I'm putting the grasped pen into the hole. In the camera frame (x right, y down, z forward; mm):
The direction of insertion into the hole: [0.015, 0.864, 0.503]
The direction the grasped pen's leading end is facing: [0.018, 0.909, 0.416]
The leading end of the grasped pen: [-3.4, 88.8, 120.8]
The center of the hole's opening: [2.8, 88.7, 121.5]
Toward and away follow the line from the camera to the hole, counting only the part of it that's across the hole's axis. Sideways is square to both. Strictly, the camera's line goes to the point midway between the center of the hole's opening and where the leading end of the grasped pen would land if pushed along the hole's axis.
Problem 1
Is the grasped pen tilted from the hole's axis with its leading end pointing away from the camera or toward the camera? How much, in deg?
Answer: 6° toward

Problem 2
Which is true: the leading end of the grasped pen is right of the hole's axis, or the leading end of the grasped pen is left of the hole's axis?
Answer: Left

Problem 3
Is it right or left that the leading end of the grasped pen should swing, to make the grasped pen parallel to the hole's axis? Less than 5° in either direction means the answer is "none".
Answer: none
